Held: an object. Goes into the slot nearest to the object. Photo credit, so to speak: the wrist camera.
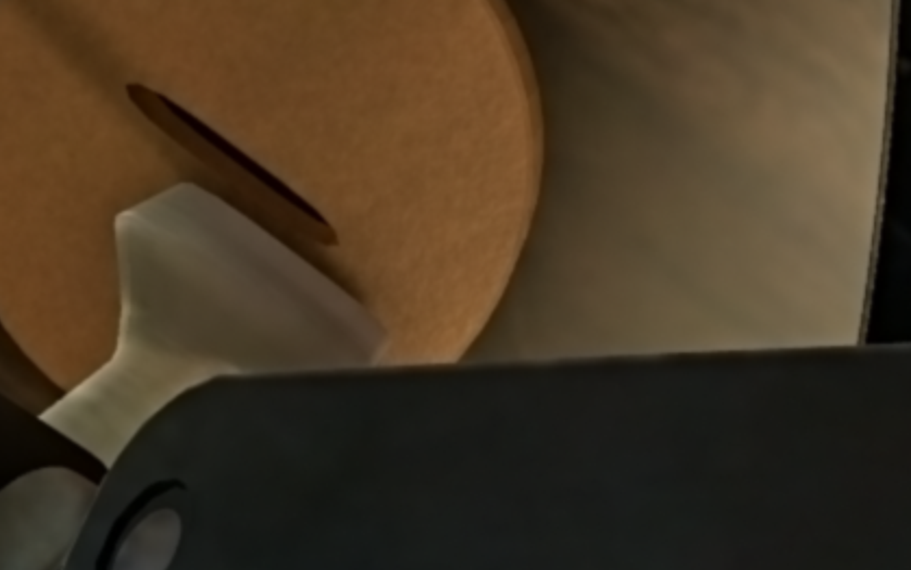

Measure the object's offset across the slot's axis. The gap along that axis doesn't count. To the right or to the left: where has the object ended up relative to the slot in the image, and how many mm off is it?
To the right, 8 mm
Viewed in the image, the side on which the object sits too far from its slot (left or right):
Right
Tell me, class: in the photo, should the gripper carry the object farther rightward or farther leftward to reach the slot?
It should carry it farther leftward.
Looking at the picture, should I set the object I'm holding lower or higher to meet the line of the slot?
higher
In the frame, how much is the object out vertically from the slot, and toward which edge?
11 mm, toward the bottom edge
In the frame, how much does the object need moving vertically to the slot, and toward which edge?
11 mm, toward the top edge
